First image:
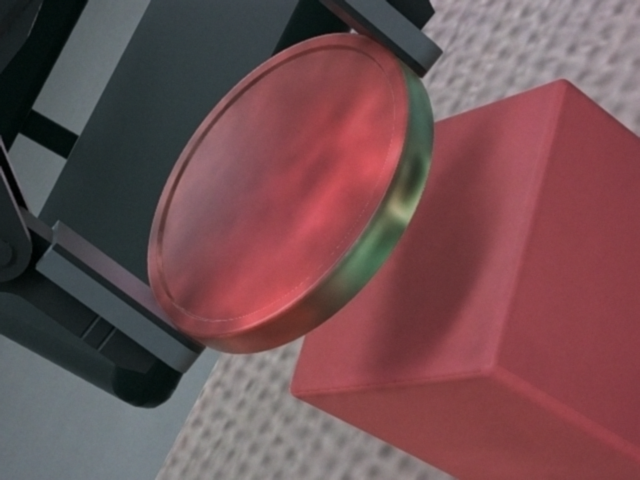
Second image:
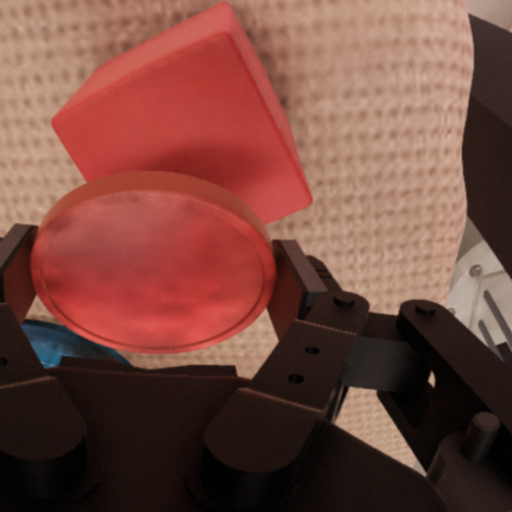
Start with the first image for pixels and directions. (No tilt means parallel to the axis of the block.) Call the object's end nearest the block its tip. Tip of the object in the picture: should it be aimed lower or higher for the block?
higher

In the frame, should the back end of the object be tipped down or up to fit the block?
down

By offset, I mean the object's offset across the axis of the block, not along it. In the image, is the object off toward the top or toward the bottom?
Bottom

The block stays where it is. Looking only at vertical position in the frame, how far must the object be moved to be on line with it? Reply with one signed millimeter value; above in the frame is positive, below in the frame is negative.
+5 mm

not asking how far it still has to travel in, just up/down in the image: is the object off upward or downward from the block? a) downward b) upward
a

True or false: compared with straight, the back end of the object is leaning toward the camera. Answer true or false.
true

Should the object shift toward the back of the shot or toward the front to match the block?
Toward the back
